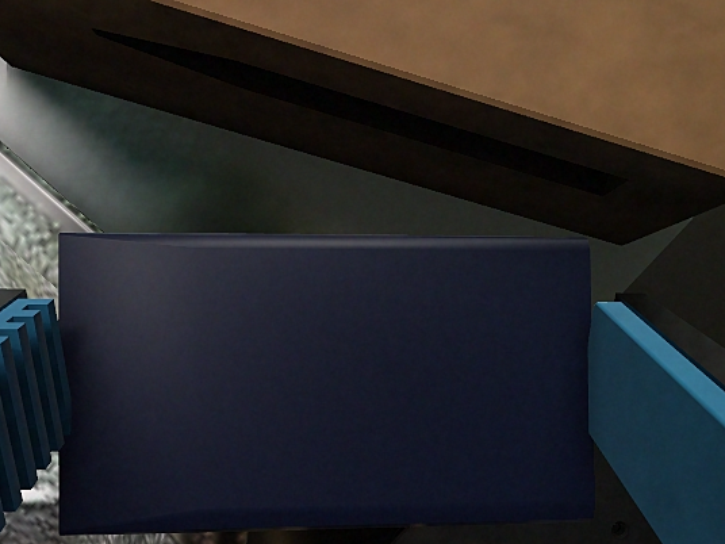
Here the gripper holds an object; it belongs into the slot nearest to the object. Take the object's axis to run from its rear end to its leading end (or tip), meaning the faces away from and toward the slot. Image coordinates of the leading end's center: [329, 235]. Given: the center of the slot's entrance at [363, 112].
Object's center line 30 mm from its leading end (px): [331, 479]
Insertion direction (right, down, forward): [0.26, -0.97, -0.02]
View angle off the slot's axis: 72°
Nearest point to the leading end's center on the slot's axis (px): [330, 236]
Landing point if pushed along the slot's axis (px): [362, 110]
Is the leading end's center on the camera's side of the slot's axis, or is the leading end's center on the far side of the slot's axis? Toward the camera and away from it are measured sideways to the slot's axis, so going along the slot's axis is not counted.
Camera's side
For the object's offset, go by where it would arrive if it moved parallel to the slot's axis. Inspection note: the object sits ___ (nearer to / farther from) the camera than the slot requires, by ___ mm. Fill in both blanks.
Nearer to, 0.9 mm
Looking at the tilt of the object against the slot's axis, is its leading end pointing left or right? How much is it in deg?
Left, 15°
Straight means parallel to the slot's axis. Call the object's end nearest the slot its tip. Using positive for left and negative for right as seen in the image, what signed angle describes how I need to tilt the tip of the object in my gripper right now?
-15°
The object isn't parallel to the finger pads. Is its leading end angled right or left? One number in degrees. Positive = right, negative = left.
0
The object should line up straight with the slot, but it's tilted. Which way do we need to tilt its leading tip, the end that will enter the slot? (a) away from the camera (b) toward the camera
b
